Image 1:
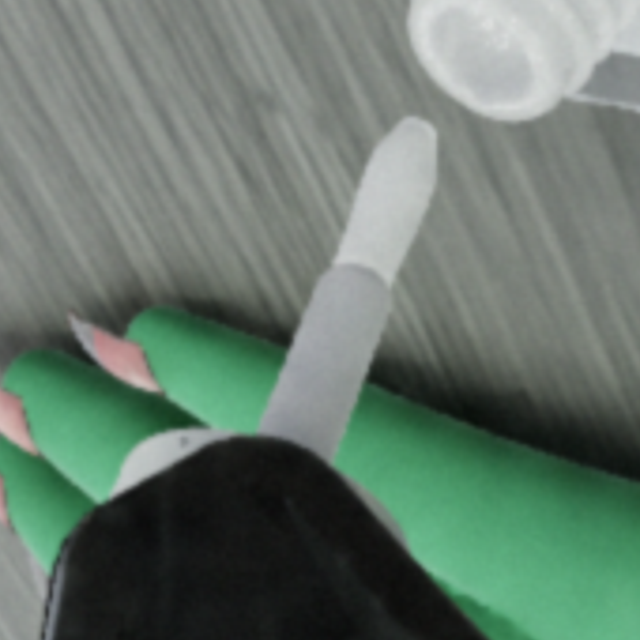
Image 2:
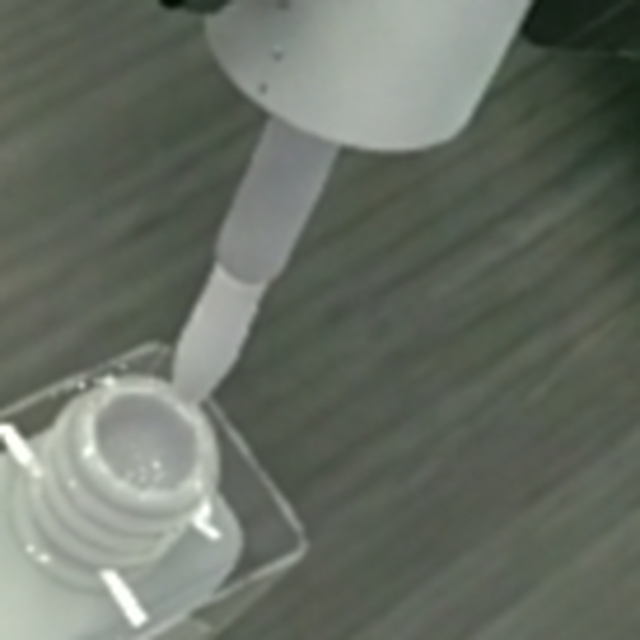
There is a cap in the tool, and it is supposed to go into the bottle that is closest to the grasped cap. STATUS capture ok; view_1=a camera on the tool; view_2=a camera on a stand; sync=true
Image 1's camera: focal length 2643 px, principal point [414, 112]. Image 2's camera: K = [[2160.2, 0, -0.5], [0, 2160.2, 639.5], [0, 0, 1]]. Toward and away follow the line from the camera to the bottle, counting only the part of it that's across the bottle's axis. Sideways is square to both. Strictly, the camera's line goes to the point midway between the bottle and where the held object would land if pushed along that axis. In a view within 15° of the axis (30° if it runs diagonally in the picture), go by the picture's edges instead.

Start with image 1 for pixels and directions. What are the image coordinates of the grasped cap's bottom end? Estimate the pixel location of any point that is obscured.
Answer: [419, 130]
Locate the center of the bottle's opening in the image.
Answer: [477, 58]
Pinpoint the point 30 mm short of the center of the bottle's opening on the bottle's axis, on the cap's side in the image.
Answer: [184, 409]
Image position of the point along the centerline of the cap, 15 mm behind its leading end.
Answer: [339, 333]
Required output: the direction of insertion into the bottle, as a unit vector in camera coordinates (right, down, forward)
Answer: [0.53, -0.63, 0.56]
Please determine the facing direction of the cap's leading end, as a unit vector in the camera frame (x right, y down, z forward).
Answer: [0.29, -0.74, 0.61]
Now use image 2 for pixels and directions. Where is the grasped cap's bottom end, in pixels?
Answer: [187, 394]
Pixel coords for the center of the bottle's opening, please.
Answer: [148, 440]
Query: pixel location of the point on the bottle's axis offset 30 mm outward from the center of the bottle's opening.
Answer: [341, 194]
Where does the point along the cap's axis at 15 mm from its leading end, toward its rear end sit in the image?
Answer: [265, 220]
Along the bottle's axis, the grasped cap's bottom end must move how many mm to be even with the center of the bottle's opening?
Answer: 6.5 mm
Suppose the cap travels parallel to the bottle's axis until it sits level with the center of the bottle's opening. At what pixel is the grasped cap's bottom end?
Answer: [151, 440]
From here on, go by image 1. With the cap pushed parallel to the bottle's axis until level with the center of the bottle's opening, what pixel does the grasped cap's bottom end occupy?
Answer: [477, 60]
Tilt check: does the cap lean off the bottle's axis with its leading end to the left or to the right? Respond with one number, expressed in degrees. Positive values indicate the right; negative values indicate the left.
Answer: -14.5
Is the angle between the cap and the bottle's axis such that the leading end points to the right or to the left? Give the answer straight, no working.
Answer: Left
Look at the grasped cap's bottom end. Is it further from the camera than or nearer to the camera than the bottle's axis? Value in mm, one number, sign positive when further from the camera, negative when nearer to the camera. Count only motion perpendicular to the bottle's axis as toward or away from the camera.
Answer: 0.2
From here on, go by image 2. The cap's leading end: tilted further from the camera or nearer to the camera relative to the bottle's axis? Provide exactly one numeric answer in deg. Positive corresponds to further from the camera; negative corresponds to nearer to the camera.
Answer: -11.2
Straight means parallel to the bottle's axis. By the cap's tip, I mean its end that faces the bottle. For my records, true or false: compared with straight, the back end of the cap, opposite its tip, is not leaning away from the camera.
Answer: False
